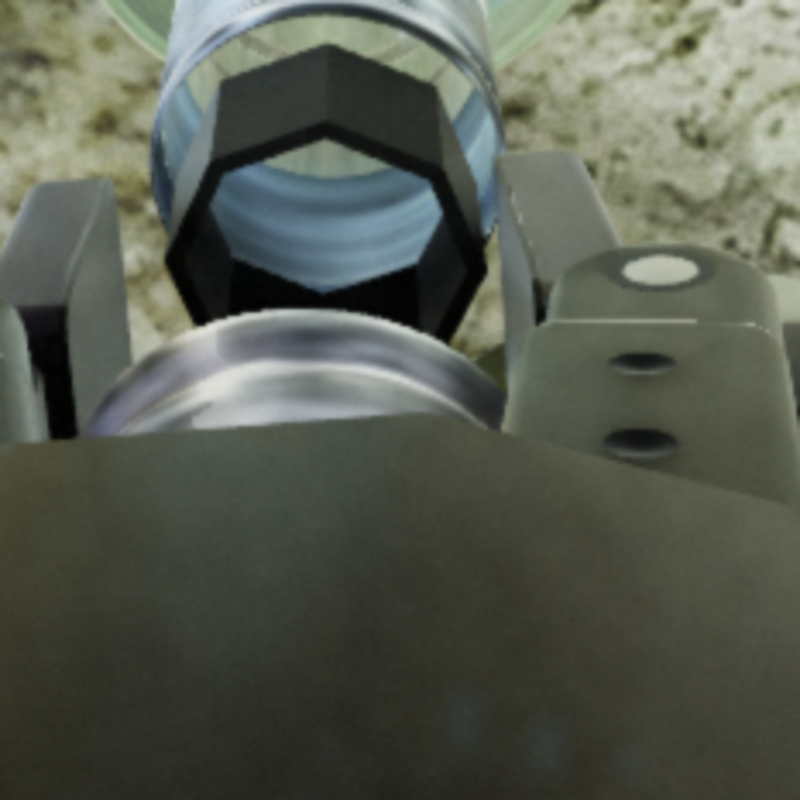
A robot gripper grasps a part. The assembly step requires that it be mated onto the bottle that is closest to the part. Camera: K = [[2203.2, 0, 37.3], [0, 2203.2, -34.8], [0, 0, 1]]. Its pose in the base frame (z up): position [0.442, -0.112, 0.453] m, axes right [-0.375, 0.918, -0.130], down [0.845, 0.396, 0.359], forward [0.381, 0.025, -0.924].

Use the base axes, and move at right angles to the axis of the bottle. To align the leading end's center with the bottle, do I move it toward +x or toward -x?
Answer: +x
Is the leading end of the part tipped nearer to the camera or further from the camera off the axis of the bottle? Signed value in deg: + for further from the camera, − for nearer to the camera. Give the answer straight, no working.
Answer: -8
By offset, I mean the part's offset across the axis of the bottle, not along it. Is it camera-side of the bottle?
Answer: Yes.
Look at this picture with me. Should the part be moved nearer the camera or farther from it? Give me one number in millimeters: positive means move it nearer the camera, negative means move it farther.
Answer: -1.7 mm
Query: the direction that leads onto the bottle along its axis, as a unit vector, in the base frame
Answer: [0.00, 0.00, -1.00]
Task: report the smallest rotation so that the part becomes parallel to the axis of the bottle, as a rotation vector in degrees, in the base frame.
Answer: [5, -7, 0]
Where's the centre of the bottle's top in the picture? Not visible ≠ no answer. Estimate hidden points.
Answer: (324, 265)
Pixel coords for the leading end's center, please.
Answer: (305, 491)
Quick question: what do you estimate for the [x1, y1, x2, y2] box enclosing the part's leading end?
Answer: [69, 300, 547, 662]
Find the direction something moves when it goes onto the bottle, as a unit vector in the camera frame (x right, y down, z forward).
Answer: [0.13, -0.36, 0.92]
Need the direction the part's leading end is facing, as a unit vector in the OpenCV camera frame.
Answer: [0.09, -0.48, 0.87]
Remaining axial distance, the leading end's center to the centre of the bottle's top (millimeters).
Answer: 32.1 mm
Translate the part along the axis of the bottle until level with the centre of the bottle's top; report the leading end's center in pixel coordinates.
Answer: (313, 245)
